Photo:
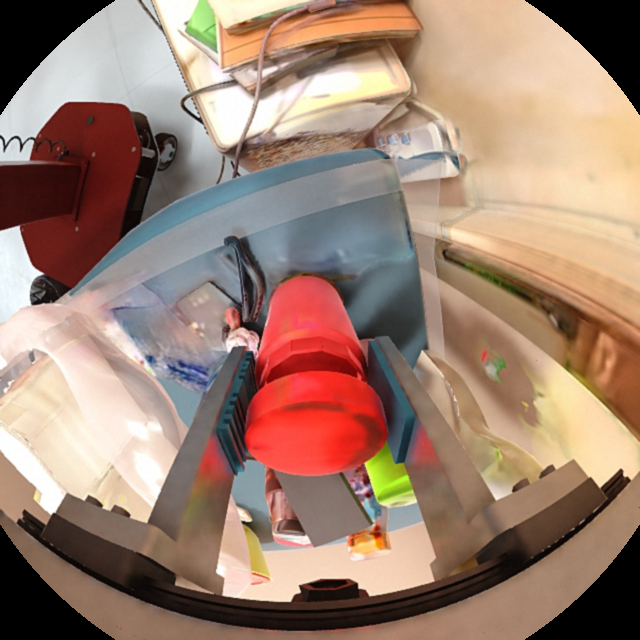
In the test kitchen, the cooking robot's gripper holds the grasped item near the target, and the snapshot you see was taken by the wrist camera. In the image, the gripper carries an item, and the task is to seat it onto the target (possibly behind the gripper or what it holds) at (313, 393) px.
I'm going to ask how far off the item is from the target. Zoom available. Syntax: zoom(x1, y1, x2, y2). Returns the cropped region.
zoom(190, 270, 410, 490)
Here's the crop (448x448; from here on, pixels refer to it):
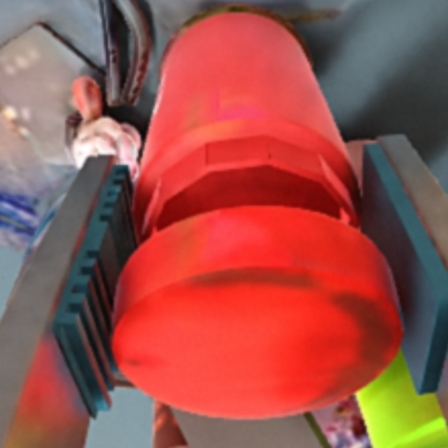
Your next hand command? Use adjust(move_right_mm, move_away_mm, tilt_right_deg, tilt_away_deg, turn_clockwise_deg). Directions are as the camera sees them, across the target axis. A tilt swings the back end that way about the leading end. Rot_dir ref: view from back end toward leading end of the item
adjust(0.2, -1.7, 1, -6, 0)
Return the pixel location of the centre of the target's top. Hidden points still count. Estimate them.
[251, 251]
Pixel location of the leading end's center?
[255, 302]
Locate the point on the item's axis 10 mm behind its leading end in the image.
[258, 350]
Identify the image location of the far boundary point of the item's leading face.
[262, 370]
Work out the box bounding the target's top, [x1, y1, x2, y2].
[141, 158, 357, 323]
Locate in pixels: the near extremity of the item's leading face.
[245, 202]
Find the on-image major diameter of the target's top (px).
216
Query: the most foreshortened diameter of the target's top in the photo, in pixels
162
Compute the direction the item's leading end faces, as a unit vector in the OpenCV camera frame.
[-0.06, -0.51, 0.86]
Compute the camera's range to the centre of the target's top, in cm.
10.1 cm
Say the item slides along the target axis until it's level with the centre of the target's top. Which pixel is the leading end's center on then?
[251, 257]
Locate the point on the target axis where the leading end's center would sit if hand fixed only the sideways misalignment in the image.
[255, 296]
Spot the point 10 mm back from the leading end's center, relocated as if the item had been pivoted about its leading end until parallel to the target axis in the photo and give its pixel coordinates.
[259, 346]
